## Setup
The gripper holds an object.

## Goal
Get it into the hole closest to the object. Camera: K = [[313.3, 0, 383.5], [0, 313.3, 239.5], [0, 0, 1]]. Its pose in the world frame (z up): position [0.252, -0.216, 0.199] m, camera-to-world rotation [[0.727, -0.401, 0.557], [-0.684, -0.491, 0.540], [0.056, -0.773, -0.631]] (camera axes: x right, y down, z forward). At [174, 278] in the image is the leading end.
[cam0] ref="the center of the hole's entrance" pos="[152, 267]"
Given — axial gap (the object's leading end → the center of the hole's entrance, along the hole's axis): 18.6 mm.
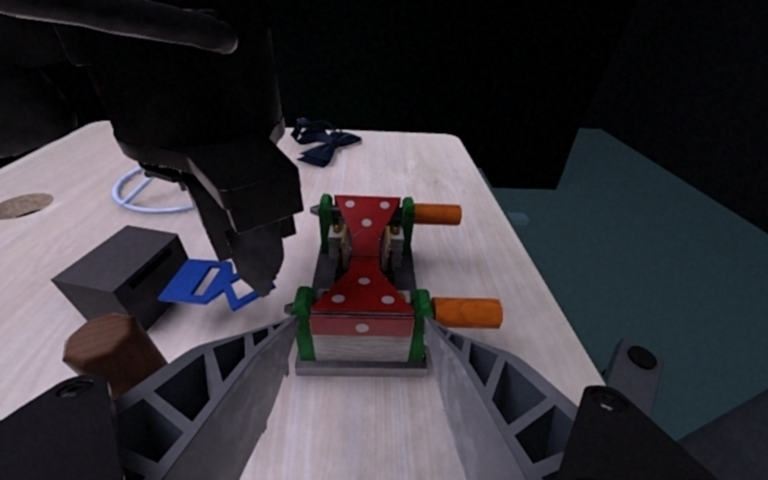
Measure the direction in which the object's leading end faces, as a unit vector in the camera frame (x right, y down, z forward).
[-0.98, -0.04, 0.20]
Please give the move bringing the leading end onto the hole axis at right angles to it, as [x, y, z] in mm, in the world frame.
[2.9, 2.1, 2.9]
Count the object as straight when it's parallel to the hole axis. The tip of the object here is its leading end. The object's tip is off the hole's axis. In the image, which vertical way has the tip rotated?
Down
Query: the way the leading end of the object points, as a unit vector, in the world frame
[-0.59, 0.80, -0.15]
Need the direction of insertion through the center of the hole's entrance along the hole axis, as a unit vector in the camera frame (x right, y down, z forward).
[-0.98, -0.16, 0.11]
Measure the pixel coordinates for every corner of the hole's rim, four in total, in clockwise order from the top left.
[128, 283], [169, 247], [172, 253], [132, 290]
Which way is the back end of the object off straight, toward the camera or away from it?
Toward the camera, by 7°.
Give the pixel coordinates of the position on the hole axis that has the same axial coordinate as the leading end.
[176, 272]
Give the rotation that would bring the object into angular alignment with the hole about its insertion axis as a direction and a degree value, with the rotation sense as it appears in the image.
clockwise 8 deg
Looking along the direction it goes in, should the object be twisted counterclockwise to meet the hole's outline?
No.
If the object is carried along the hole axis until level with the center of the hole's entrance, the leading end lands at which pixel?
[150, 274]
